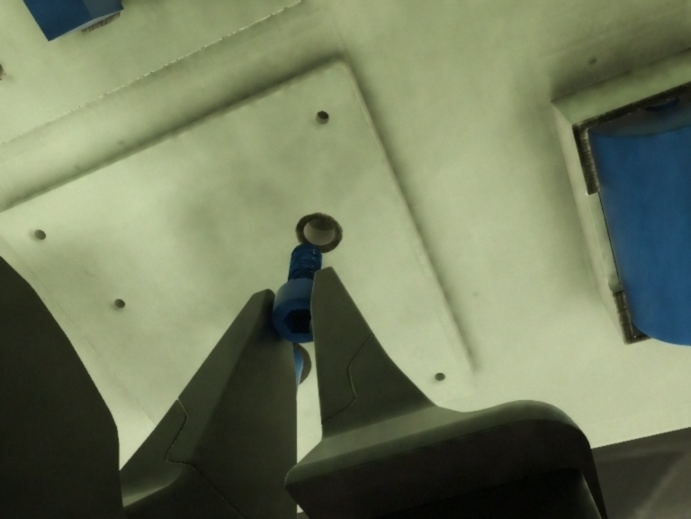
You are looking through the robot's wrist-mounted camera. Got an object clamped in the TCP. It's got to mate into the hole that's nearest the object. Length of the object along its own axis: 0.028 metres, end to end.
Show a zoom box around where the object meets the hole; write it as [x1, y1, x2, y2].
[200, 180, 370, 350]
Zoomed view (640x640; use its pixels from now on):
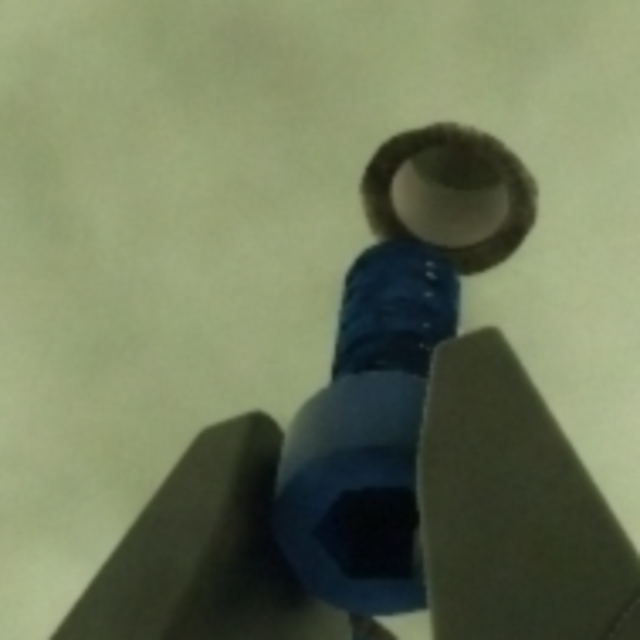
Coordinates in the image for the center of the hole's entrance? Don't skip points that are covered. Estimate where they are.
[449, 200]
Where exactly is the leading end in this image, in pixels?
[402, 285]
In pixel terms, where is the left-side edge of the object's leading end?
[345, 274]
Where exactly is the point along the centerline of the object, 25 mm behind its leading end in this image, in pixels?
[381, 505]
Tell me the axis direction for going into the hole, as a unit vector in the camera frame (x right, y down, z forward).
[0.07, -0.51, 0.86]
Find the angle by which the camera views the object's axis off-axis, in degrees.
31 degrees
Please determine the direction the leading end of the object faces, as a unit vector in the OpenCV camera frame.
[-0.01, -0.51, 0.86]
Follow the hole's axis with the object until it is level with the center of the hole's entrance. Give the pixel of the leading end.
[425, 196]
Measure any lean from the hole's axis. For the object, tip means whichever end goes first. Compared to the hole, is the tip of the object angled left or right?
Left.
